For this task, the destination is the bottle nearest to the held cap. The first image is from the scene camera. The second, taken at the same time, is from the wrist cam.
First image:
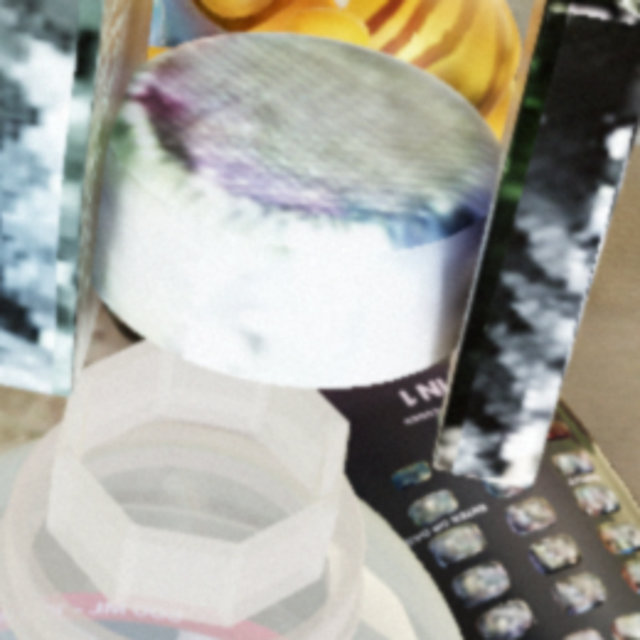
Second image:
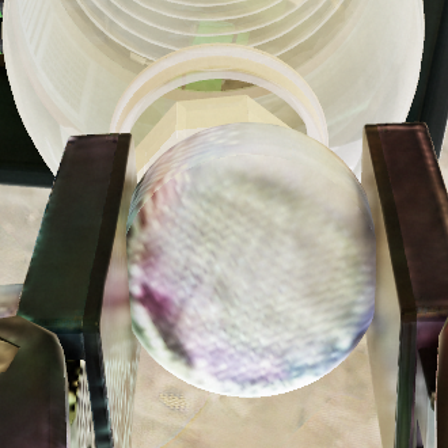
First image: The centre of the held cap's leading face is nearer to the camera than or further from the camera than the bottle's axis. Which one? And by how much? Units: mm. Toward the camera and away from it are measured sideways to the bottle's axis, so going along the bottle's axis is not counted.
3.3 mm further
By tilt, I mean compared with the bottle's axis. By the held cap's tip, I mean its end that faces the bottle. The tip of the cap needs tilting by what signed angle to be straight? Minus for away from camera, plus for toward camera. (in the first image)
-10.6°
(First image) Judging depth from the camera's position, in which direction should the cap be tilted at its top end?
Toward the camera's position
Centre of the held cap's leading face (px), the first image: (282, 268)
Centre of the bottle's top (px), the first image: (203, 440)
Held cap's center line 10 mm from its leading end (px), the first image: (306, 136)
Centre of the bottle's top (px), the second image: (220, 203)
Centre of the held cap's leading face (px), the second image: (249, 243)
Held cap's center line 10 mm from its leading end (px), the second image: (250, 280)
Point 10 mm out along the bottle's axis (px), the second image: (222, 248)
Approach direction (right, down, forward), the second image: [-0.04, -0.49, 0.87]
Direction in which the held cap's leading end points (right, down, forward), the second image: [-0.01, -0.32, 0.95]
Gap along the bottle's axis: 14.7 mm
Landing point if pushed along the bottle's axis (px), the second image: (244, 176)
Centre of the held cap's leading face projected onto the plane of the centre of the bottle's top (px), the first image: (251, 415)
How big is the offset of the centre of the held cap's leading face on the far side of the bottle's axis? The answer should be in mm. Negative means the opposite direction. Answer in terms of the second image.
-3.4
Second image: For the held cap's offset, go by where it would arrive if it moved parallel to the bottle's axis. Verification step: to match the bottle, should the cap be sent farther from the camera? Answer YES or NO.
YES
